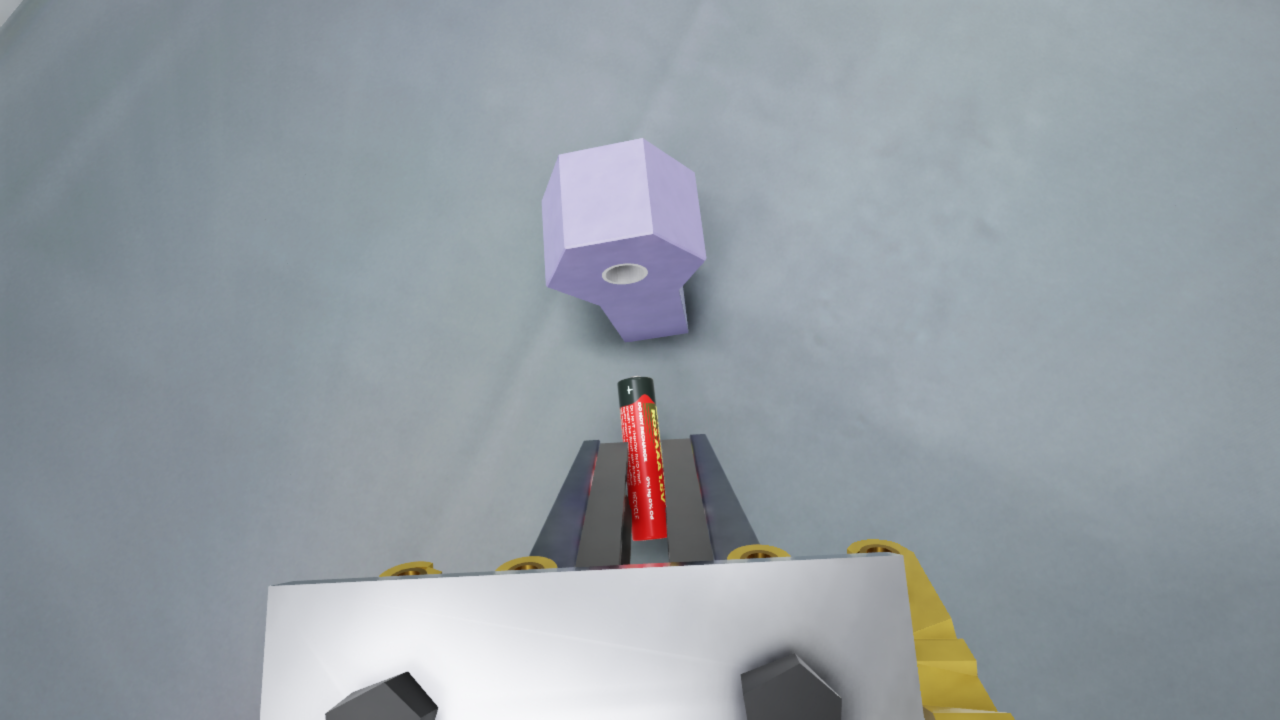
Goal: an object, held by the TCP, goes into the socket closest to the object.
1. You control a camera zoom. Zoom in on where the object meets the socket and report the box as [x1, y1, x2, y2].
[420, 160, 800, 540]
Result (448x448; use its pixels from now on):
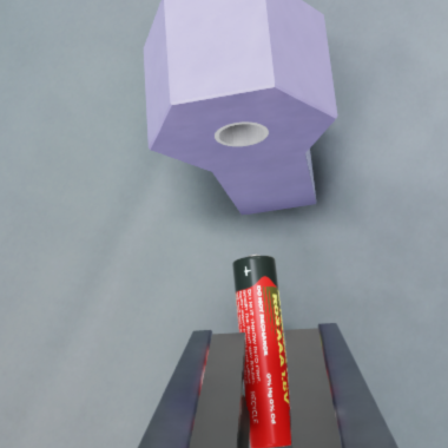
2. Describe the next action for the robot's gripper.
Tilt the object's back end 5° closer to the camera, pivoting on its leading end. Then slide it straight in.
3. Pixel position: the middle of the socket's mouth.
(241, 134)
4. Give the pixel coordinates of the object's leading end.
(253, 255)
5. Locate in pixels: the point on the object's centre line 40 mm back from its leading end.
(271, 427)
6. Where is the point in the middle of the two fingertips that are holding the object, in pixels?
(267, 375)
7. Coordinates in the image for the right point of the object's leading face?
(274, 253)
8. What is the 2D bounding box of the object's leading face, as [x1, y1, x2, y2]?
[231, 250, 274, 260]
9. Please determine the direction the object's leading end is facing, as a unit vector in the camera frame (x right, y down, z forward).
[-0.10, -0.97, 0.24]
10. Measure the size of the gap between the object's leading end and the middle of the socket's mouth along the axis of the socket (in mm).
32 mm
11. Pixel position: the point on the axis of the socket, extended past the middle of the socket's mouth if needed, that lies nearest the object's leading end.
(252, 256)
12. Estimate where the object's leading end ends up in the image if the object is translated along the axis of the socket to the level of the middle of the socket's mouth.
(241, 133)
